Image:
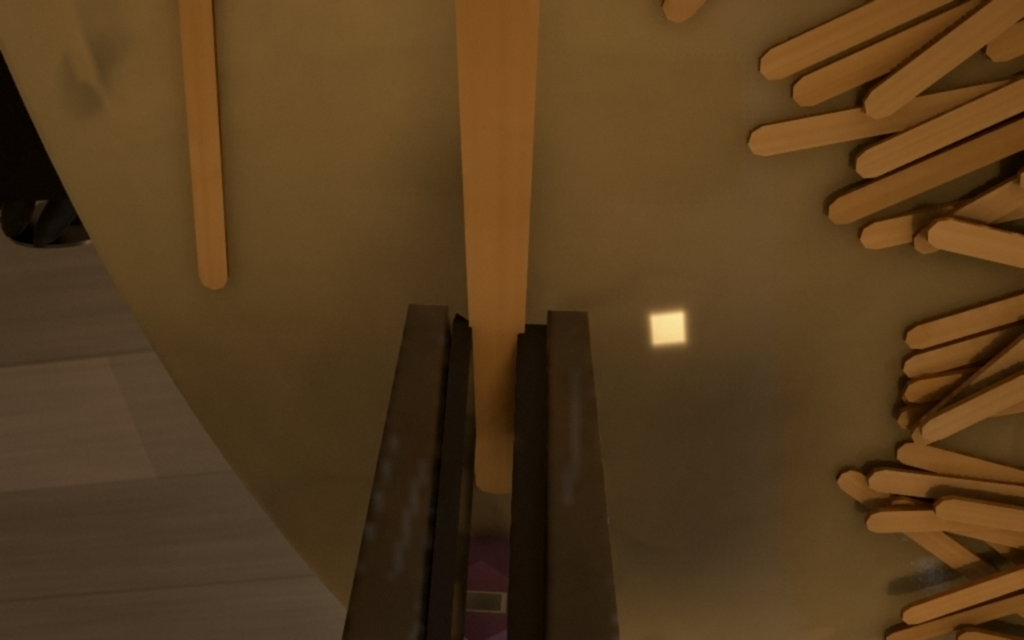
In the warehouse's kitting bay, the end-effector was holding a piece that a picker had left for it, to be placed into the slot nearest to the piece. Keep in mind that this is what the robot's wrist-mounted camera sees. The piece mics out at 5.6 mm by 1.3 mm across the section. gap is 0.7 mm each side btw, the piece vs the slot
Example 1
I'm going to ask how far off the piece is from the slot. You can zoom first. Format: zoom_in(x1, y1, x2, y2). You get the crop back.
zoom_in(340, 320, 660, 640)
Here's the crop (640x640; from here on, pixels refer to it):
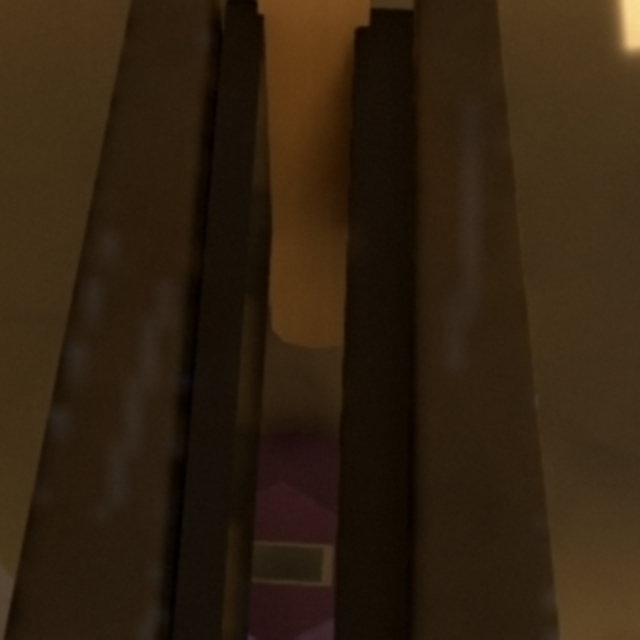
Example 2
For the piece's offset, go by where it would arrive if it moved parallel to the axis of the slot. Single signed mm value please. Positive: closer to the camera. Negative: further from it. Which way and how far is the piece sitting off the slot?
-7.8
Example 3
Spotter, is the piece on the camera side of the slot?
No
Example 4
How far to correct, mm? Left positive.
2.2 mm
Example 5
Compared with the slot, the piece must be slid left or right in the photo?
Left
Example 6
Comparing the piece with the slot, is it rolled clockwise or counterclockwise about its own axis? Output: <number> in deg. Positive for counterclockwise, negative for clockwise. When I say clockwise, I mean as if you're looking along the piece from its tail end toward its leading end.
0
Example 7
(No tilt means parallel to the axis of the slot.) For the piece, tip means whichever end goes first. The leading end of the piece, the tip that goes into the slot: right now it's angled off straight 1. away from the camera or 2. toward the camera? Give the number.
1
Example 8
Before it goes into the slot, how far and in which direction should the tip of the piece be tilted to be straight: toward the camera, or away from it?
5° toward the camera
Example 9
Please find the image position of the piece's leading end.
(313, 339)
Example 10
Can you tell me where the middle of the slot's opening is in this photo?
(276, 562)
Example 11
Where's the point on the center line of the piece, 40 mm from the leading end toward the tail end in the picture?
(314, 16)
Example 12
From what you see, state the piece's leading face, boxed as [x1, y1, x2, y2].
[280, 329, 347, 350]
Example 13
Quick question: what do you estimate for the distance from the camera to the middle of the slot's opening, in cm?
14.4 cm
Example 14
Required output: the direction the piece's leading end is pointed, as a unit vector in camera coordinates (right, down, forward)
[-0.01, 0.56, 0.83]
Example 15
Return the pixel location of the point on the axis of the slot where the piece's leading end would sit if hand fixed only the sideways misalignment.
(278, 444)
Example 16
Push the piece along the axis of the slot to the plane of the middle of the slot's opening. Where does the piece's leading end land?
(308, 465)
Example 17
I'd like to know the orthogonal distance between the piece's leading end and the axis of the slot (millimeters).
8.1 mm
